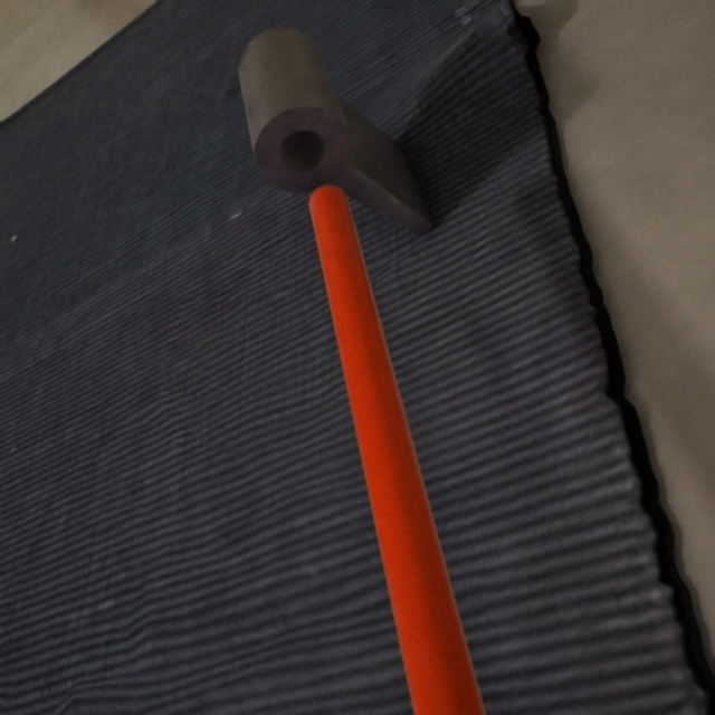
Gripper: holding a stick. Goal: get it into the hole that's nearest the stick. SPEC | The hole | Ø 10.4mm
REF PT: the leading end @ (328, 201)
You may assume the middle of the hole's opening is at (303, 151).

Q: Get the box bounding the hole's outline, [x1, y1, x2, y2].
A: [279, 130, 326, 172]

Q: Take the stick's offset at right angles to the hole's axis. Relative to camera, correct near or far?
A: Near

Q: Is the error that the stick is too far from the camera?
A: Yes

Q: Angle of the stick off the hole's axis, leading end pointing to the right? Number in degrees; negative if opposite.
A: 1

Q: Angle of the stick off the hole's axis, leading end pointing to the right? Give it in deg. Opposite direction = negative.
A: 1

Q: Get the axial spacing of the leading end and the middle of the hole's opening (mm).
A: 14

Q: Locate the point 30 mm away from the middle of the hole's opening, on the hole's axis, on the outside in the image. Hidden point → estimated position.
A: (324, 232)

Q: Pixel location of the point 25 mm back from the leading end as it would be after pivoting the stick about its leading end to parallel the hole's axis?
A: (349, 275)

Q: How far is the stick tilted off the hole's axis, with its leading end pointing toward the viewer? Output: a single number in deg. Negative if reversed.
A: -1

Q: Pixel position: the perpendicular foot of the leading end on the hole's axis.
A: (312, 186)

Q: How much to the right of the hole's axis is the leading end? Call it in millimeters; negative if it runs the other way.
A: 2

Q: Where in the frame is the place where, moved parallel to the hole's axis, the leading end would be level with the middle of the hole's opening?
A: (318, 166)

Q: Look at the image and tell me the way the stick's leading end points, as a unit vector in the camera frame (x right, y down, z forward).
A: [-0.16, -0.69, 0.71]

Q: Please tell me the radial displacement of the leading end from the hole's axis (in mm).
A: 5
